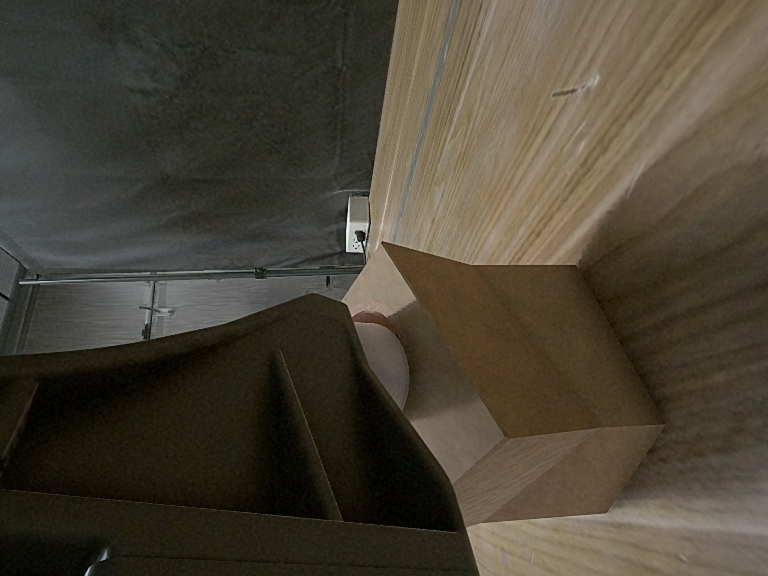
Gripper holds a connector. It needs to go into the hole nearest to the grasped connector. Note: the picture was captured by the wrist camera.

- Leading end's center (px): (372, 375)
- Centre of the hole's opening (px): (364, 365)
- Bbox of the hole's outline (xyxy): [332, 310, 402, 422]
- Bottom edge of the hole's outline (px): (362, 422)
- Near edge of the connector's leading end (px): (410, 377)
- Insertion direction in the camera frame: [0.75, 0.14, 0.64]
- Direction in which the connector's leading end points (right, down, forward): [0.73, 0.09, 0.68]
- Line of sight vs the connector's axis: 48°
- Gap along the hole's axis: 2 mm
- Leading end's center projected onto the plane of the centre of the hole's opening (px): (377, 376)
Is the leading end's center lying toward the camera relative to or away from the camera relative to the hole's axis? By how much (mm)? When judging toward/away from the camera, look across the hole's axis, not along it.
Toward, 7 mm
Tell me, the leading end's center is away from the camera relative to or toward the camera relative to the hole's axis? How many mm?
Toward, 7 mm
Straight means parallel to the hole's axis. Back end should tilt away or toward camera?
away
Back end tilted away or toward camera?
toward
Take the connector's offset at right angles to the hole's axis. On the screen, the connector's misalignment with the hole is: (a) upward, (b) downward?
(b) downward
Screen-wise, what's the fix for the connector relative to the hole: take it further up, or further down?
Take it further up on the screen.
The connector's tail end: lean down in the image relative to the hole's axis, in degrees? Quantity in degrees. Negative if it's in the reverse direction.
3
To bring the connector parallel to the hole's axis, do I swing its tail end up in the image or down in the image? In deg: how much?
Up, 3°
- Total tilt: 3°
